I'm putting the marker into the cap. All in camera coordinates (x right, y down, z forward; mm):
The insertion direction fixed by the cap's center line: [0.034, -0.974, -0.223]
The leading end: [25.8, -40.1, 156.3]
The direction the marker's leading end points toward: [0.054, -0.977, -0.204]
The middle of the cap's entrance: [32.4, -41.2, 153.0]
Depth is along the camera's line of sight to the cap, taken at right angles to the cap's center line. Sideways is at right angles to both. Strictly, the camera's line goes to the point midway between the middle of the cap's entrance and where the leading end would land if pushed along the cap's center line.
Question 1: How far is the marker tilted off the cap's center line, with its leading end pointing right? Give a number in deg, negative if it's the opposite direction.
1
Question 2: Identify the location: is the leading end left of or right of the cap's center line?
Left
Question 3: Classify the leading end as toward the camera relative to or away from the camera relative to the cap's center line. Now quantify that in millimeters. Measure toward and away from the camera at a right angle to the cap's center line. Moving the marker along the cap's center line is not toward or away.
Away, 1.7 mm
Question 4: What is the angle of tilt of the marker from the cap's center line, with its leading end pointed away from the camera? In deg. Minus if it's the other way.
1
